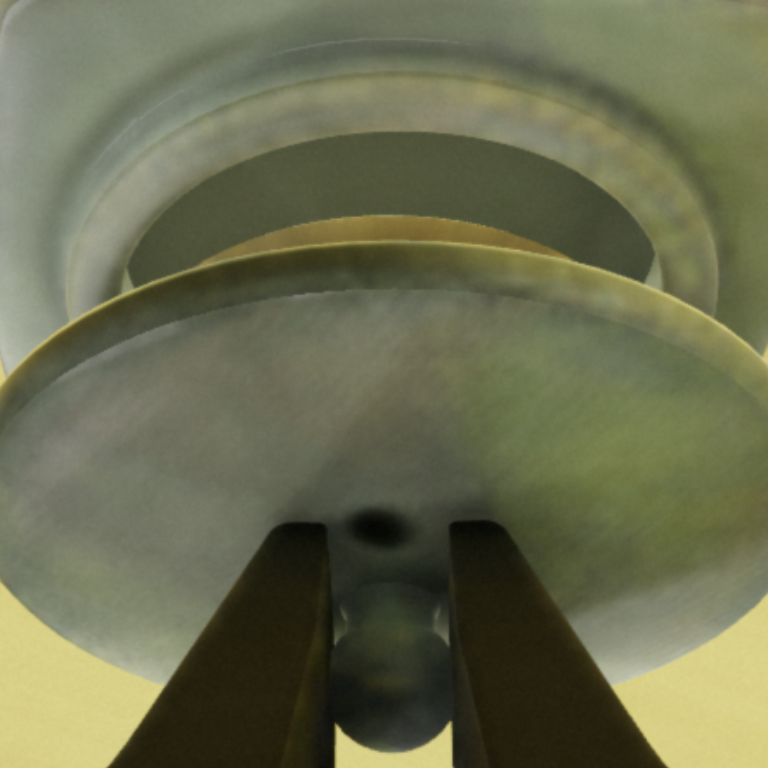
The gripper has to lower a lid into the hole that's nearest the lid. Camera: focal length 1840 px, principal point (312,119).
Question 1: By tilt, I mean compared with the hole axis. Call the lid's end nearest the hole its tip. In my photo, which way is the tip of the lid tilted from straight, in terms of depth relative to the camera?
Toward the camera
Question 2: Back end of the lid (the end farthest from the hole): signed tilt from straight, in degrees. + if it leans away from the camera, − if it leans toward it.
2°
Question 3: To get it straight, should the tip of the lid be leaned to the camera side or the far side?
Lean it 2° to the far side.
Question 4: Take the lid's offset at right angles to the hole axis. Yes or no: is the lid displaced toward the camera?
Yes
